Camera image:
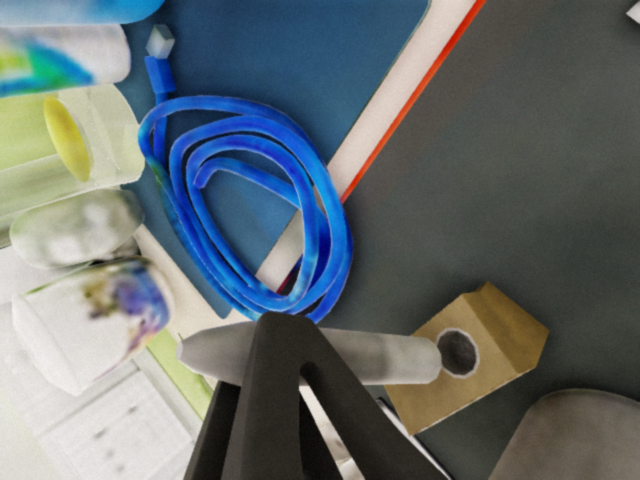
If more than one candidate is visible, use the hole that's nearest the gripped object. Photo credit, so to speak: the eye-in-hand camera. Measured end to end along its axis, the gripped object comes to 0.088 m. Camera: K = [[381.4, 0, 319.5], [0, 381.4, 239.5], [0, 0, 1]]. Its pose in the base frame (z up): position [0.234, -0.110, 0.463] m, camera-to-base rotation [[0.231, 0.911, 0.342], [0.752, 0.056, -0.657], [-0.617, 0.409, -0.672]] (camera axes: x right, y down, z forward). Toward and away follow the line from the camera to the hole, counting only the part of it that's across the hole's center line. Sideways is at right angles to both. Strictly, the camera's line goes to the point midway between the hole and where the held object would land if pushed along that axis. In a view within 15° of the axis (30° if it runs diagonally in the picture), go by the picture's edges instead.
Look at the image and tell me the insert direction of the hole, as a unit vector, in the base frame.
[0.43, 0.17, -0.89]

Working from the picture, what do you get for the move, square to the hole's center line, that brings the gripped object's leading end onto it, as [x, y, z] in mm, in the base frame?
[-1.0, 2.2, -0.1]

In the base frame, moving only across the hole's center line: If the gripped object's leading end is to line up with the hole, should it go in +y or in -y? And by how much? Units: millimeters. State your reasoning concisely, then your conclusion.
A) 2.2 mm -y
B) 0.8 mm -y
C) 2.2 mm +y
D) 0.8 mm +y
Move down in the image ≈ 0.2 mm, along [0.76, 0.47, 0.45]
Move away from the camera ≈ -2.4 mm, along [0.49, -0.87, 0.07]
y: 0.2 × 0.47 + -2.4 × -0.87 = 2.2 mm
So: C

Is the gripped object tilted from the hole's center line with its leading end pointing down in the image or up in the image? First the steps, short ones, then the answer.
Leading end at (426, 360)
50 mm back along its center line: (316, 355)
If it were straight, that would be at (316, 390)
The difference has a component of 33.0 px up in the image
At about 3.84 px/mm, that's 33.0 / 3.84 = 8.6 mm
Its rear end leans asin(8.6 / 50) = 10° that way, so its leading end points down in the image
So: Down

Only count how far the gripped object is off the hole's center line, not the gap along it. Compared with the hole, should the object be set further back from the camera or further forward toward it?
Further forward

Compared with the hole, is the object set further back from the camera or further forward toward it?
Further back
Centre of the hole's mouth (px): (455, 352)
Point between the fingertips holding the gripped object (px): (268, 332)
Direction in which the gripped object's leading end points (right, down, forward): [0.77, 0.21, 0.60]
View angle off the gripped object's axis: 36 deg
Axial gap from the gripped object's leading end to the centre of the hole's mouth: 15.3 mm
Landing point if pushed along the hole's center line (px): (450, 353)
